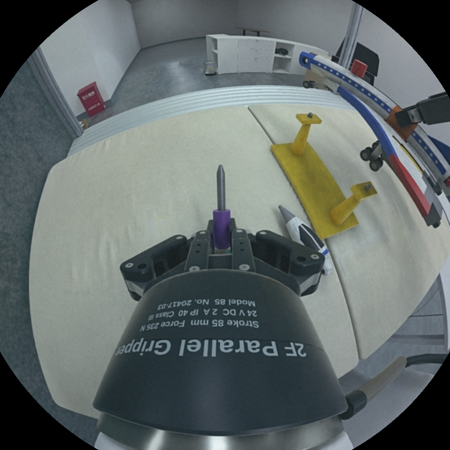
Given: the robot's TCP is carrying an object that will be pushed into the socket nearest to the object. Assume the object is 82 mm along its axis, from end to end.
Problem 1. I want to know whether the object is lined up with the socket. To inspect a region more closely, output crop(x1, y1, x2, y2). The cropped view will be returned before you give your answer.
crop(190, 170, 290, 270)
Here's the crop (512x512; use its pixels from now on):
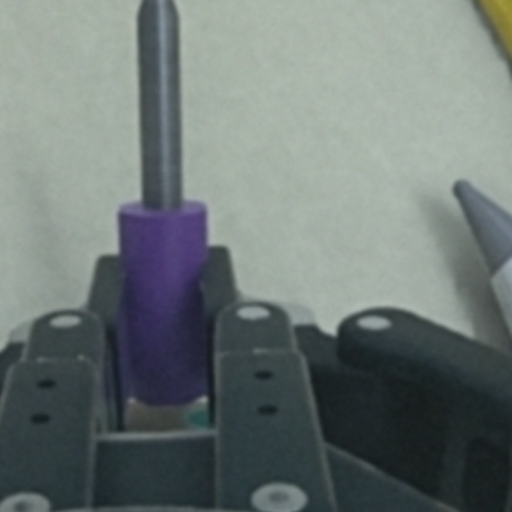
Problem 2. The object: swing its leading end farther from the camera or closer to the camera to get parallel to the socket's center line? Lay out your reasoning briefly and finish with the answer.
If it were straight, the object would be seen about 77° from end-on
It's seen about 67° from end-on
Its back end leans 77 - 67 = 10° closer to the camera, so its leading end points farther from the camera
=> Closer
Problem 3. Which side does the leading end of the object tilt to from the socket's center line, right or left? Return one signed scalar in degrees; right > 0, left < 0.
1
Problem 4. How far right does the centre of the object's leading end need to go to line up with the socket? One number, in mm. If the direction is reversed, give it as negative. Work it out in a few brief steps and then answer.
Leading end at [167, 390], socket at [232, 418]
Gap along the axis ≈ 5.9 mm
Pushed straight in, it lands at [167, 418]
Its miss has a component of 65.3 px left
Scale that way ≈ 4.87 px/mm
Offset = 65.3 / 4.87 = 13.4 mm
=> 13.4
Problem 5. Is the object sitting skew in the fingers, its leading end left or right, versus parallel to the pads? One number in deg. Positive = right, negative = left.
-1
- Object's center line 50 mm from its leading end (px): [161, 143]
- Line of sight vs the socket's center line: 75 degrees
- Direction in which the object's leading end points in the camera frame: [0.02, 0.96, 0.27]
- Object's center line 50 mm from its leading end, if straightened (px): [167, 141]
